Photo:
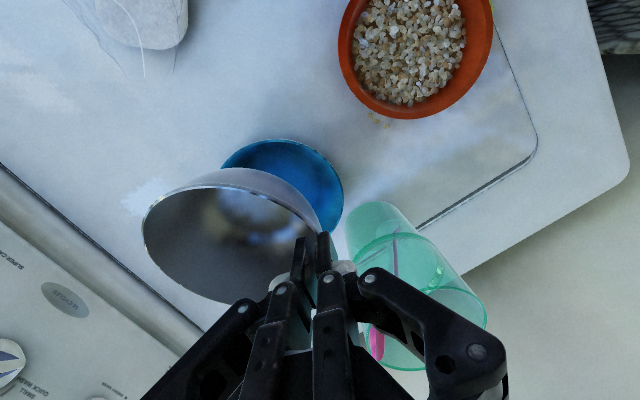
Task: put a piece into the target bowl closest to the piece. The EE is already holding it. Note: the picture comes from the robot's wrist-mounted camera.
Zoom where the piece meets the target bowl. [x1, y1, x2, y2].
[70, 40, 390, 360]
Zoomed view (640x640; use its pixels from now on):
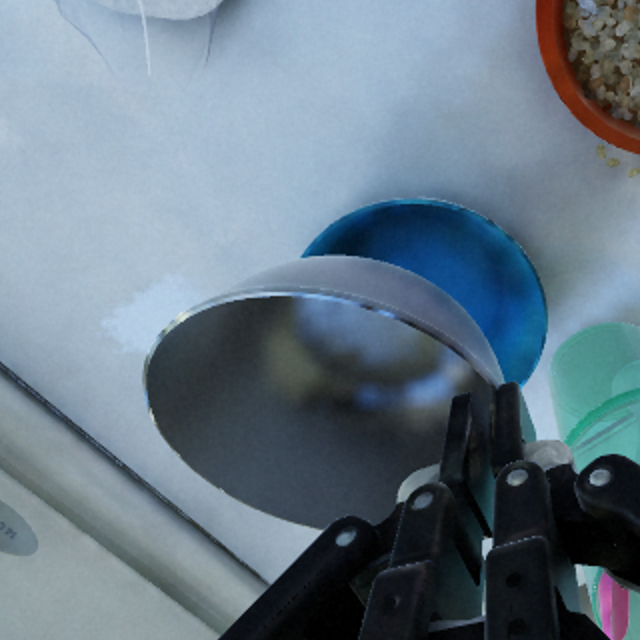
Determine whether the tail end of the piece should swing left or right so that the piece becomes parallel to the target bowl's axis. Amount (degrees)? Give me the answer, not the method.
Right, 5°
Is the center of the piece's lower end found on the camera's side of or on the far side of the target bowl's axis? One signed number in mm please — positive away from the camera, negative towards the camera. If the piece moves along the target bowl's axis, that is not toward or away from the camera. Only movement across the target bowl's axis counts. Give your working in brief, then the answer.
Leading end at (372, 336), target bowl at (419, 324)
Gap along the axis ≈ 26.0 mm
Pushed straight in, it lands at (379, 311)
Its miss has a component of 5.2 px towards the camera
Scale that way ≈ 2.17 px/mm
Offset = 5.2 / 2.17 = 2.4 mm
So: -2.4
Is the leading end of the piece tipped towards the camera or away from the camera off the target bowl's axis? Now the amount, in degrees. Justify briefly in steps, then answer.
If it were straight, the piece would be seen about 25° from end-on
It's seen about 43° from end-on
Its tail end leans 43 - 25 = 18° away from the camera, so its leading end points towards the camera
So: Towards, 18°
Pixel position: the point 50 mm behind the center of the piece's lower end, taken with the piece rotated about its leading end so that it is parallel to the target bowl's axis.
(353, 403)
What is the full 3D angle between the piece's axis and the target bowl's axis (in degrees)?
18°
